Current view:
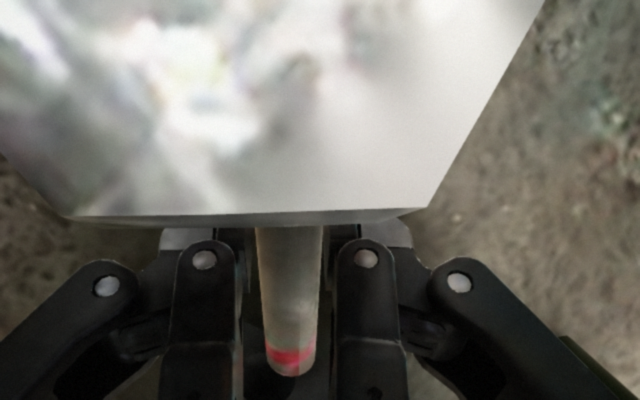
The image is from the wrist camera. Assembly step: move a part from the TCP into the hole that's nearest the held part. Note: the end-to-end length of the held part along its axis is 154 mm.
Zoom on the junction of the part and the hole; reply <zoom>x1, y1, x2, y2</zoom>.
<zoom>160, 140, 420, 400</zoom>
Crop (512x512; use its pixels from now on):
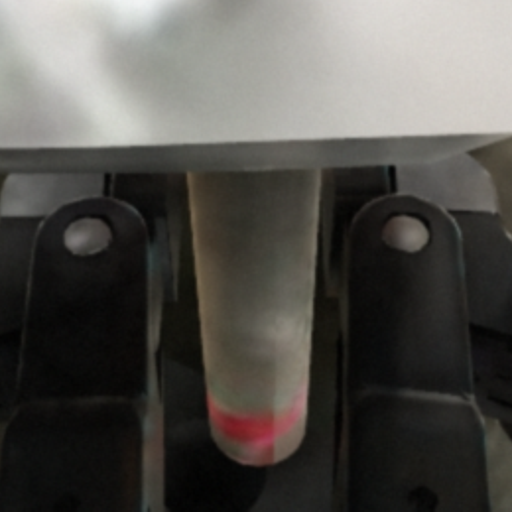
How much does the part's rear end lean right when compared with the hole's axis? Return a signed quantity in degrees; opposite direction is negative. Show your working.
Leading end at (257, 423)
50 mm back along its center line: (252, 262)
If it were straight, that would be at (284, 259)
The difference has a component of 32.0 px left
At about 5.98 px/mm, that's 32.0 / 5.98 = 5.4 mm
Its rear end leans asin(5.4 / 50) = 6° that way, so its leading end points right
So: -6
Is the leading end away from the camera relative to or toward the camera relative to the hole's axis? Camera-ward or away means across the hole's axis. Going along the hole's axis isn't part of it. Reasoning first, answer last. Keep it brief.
Leading end at (257, 423), hole at (208, 469)
Gap along the axis ≈ 1.0 mm
Pushed straight in, it lands at (257, 425)
Its miss has a component of 49.3 px away from the camera
Scale that way ≈ 4.6 px/mm
Offset = 49.3 / 4.6 = 10.7 mm
So: away
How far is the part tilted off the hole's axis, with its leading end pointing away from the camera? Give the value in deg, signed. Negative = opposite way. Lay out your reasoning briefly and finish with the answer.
If it were straight, the part would be seen about 32° from end-on
It's seen about 31° from end-on
Its rear end leans 32 - 31 = 1° toward the camera, so its leading end points away from the camera
So: +1
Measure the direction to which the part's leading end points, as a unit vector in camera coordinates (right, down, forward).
[-0.02, 0.74, 0.68]
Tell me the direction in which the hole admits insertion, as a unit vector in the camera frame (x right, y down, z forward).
[-0.13, 0.75, 0.65]
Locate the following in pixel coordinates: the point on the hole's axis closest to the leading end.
(208, 466)
